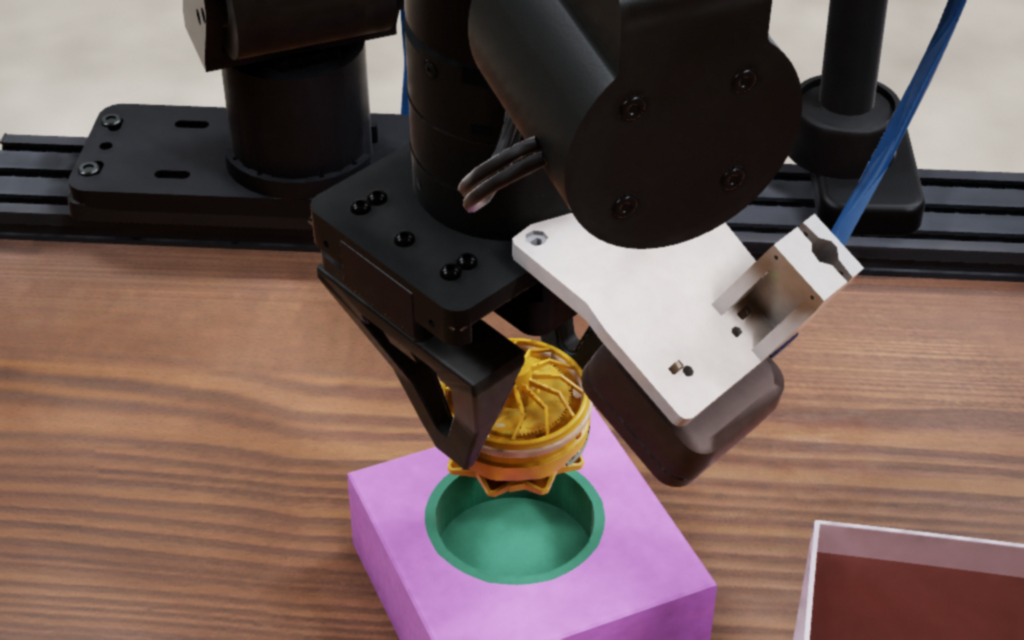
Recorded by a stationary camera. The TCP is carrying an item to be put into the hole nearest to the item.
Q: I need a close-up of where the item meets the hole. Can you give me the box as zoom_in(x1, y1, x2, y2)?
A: zoom_in(310, 320, 600, 610)
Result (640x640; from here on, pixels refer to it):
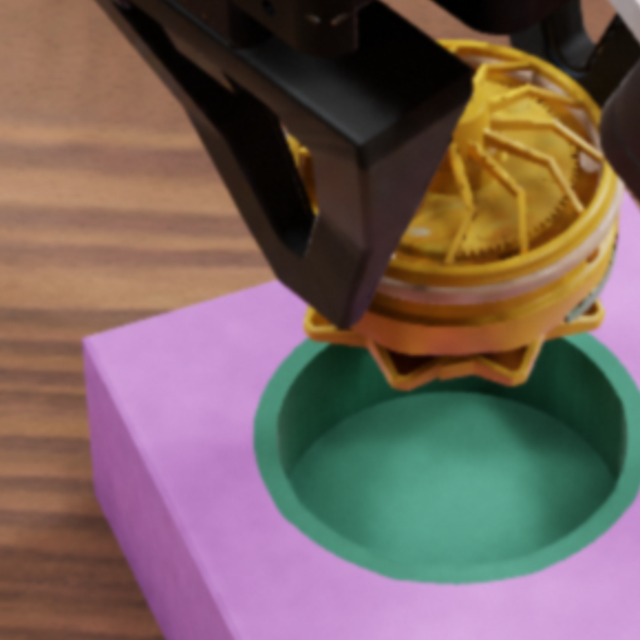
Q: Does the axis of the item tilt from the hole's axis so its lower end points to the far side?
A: Yes
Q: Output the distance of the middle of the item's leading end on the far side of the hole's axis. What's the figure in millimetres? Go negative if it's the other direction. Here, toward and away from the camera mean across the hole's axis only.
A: -0.4
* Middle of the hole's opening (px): (452, 432)
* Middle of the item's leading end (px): (449, 269)
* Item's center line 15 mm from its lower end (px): (450, 200)
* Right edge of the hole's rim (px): (629, 434)
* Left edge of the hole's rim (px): (276, 431)
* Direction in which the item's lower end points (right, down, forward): [-0.01, 0.72, 0.69]
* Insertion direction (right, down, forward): [0.00, 0.76, 0.65]
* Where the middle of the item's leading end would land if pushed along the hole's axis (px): (448, 434)
